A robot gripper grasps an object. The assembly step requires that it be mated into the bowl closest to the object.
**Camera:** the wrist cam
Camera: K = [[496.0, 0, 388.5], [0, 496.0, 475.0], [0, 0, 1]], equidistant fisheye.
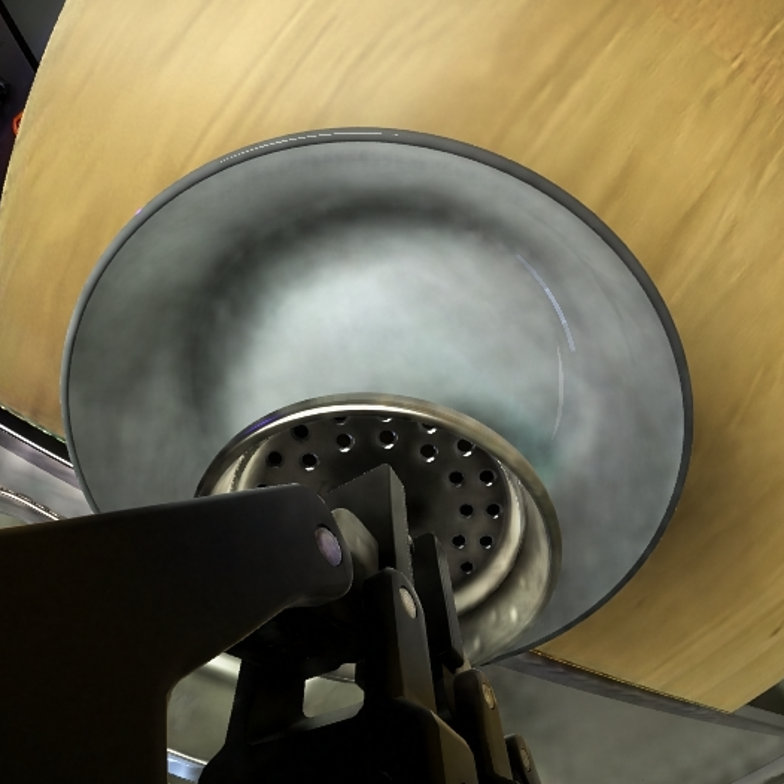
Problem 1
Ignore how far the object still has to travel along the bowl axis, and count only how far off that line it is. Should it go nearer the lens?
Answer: No
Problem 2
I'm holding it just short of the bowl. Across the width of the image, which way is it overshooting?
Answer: To the right.
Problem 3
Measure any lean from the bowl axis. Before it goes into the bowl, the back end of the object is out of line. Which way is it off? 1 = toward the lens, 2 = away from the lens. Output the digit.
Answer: 1
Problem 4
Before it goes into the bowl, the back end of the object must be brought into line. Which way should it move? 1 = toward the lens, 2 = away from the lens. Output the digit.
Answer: 2
